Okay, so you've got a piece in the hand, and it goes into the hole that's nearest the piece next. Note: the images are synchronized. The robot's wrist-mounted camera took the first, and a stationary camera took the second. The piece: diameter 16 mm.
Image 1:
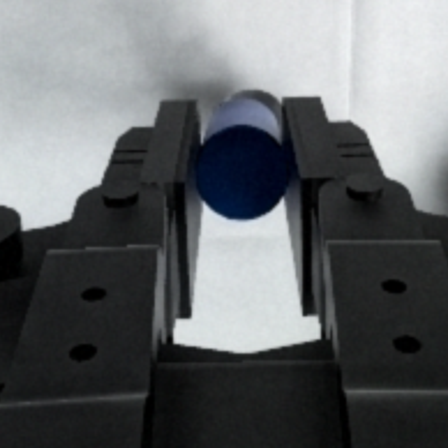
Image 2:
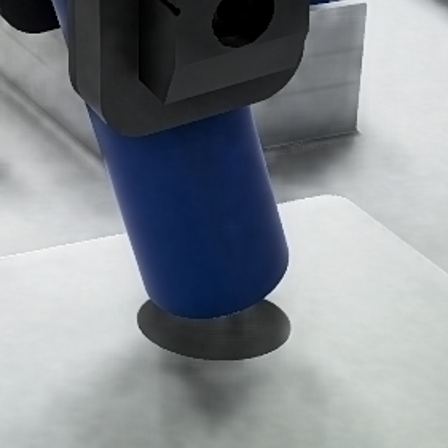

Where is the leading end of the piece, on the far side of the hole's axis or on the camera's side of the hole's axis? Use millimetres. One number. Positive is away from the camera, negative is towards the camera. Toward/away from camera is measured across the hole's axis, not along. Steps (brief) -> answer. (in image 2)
Image 2: leading end at (216, 268), hole at (213, 321)
Image 1: leading end at (243, 133), hole at (250, 122)
Let g be the gap along the axis, d the offset away from image 2's camera, and s the offset to the right in image 2
s ≈ -0.1 mm
In image 2 it looks 5.7 mm out along the axis: 0.88 g + 0.48 d = 5.7
In image 1 it looks -2.1 mm across the axis (right is positive): 0.73 d - 0.69 s = -2.1
Solving: g = 8.1 mm, d = -3.0 mm
Answer: -3.0
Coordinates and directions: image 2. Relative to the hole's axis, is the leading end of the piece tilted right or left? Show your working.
Leading end at (216, 268)
20 mm back along its center line: (175, 130)
If it were straight, that would be at (228, 99)
The difference has a component of 49.8 px left
At about 9.66 px/mm, that's 49.8 / 9.66 = 5.2 mm
Its tail end leans asin(5.2 / 20) = 15° that way, so its leading end points right
Answer: right
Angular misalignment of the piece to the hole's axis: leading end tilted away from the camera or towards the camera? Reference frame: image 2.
away
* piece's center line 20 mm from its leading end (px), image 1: (242, 147)
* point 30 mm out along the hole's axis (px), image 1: (268, 193)
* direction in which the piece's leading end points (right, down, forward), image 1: [0.01, 0.03, 1.00]
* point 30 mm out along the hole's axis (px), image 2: (230, 71)
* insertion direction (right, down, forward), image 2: [-0.02, 0.92, 0.40]
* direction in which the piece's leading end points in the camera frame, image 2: [0.27, 0.75, 0.60]
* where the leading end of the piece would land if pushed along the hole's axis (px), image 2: (212, 334)
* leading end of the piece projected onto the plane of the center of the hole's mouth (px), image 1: (239, 116)
